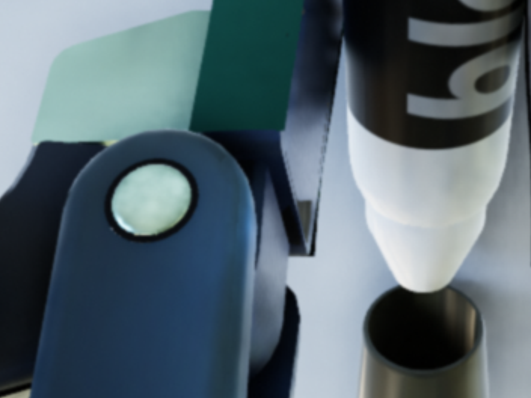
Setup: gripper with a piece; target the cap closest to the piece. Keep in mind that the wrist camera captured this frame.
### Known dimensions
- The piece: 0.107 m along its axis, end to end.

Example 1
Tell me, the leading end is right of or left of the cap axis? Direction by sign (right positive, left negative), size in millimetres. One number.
-0.1
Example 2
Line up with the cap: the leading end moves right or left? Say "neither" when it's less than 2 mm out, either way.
neither
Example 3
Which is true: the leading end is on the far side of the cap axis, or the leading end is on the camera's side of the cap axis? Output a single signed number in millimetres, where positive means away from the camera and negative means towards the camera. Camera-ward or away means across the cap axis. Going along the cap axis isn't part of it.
2.2
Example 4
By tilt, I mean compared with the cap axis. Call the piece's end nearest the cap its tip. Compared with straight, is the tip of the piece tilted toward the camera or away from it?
The tip is tilted 3° away from the camera.
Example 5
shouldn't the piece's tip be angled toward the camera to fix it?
yes
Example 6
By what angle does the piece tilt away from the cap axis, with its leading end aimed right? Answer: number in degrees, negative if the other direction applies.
-1
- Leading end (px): [423, 267]
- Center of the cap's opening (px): [423, 325]
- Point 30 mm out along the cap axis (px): [425, 148]
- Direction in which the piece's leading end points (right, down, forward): [-0.04, 0.75, 0.66]
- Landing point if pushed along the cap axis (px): [423, 312]
